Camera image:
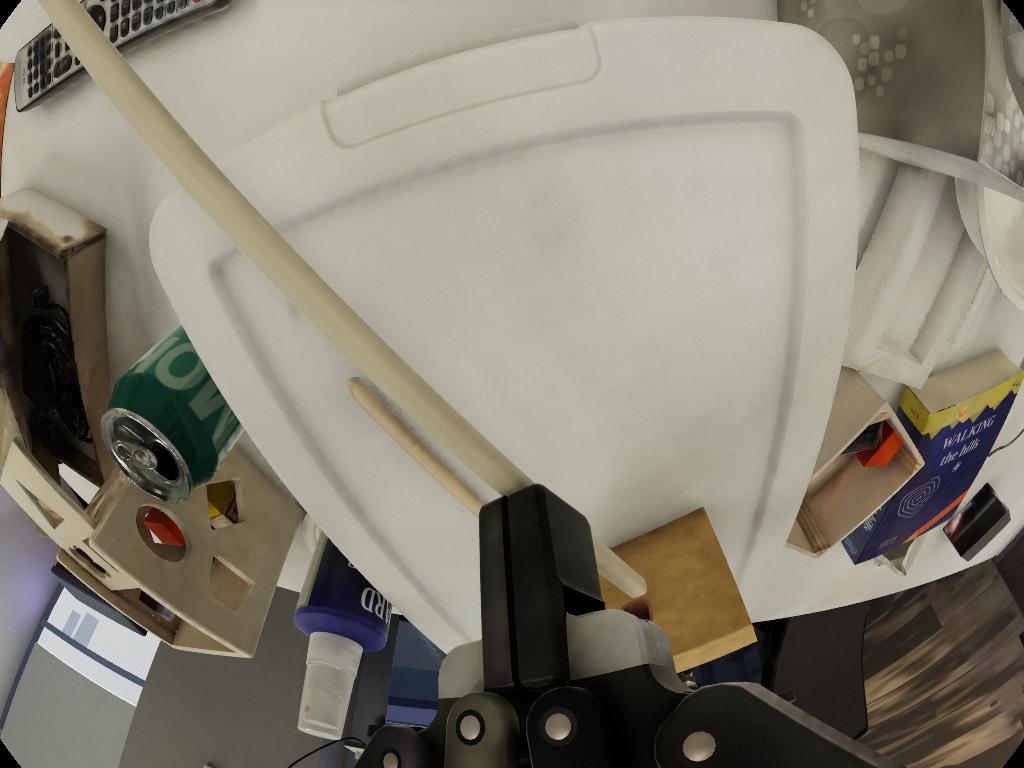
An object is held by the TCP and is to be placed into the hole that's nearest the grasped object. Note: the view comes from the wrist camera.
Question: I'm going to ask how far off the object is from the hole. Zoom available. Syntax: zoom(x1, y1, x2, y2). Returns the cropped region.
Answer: zoom(590, 510, 750, 670)
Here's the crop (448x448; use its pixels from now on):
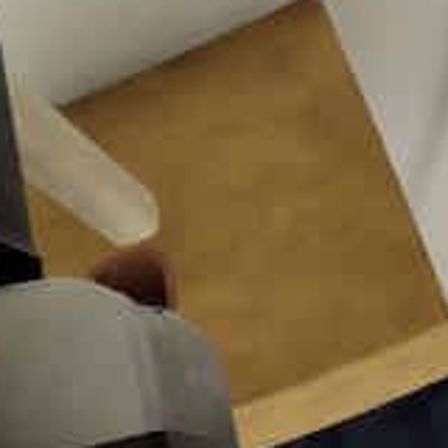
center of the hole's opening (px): (128, 296)
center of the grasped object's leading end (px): (133, 218)
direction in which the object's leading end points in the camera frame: [0.58, 0.64, 0.50]
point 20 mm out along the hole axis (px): (75, 246)
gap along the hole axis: 2.91 cm
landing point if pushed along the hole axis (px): (204, 296)
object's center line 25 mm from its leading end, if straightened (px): (49, 125)
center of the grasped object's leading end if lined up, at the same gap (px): (47, 219)

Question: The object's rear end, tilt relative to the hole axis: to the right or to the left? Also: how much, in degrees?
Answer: left, 4 deg

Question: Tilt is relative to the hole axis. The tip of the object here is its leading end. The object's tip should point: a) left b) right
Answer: a

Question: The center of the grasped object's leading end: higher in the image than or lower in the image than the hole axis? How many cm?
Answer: lower, 0.35 cm

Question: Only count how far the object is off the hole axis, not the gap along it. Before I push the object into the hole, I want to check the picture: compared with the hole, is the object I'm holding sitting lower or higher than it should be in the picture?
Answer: lower
